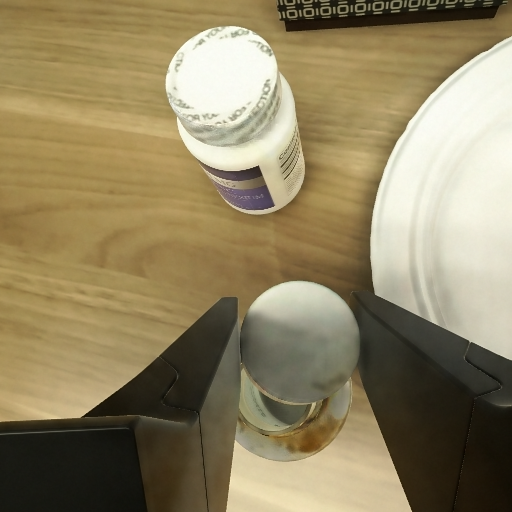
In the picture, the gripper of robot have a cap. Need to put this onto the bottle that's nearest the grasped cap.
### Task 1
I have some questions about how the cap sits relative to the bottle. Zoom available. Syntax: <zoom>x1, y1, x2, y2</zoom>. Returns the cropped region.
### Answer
<zoom>120, 180, 420, 480</zoom>
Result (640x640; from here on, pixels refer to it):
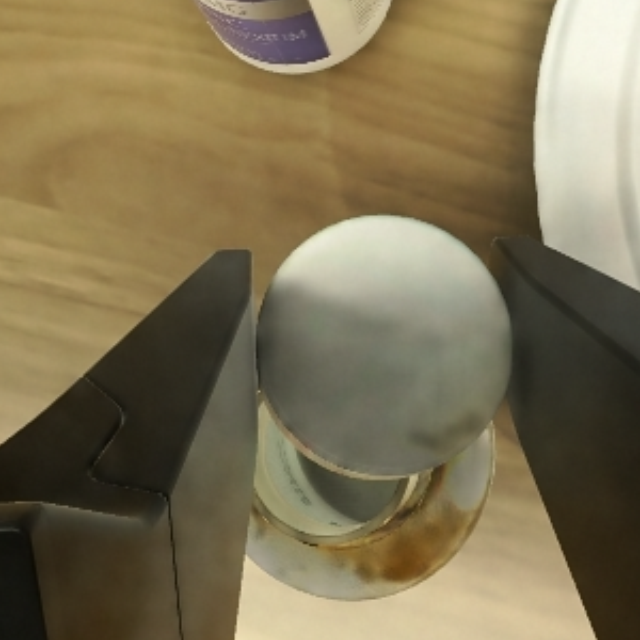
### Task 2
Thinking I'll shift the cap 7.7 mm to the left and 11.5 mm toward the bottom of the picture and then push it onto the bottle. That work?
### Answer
Not yet. Tilt the cap's rear end 10° to the left and 3° toward the bottom of the picture, pivoting on its leading end. Then make that move, and guide it straight on.
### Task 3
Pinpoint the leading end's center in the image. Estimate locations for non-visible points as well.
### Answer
(376, 351)
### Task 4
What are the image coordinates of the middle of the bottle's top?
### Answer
(323, 451)
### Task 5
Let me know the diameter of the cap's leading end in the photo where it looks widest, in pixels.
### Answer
249 px
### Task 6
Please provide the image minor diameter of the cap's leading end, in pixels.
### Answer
242 px
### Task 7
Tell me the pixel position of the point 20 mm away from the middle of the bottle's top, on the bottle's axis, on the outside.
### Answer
(295, 462)
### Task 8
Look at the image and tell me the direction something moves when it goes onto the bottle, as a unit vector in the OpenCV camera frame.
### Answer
[0.18, 0.23, 0.96]
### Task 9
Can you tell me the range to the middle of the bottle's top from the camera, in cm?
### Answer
12.6 cm
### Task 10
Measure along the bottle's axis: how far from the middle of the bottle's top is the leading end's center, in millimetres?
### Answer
Hard to tell when looking along the axis: about 10 to 24 mm. A look from the side would help.
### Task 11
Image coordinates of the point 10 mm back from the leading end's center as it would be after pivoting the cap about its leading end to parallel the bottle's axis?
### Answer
(367, 347)
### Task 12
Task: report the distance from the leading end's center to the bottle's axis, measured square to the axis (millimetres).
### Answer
13.8 mm
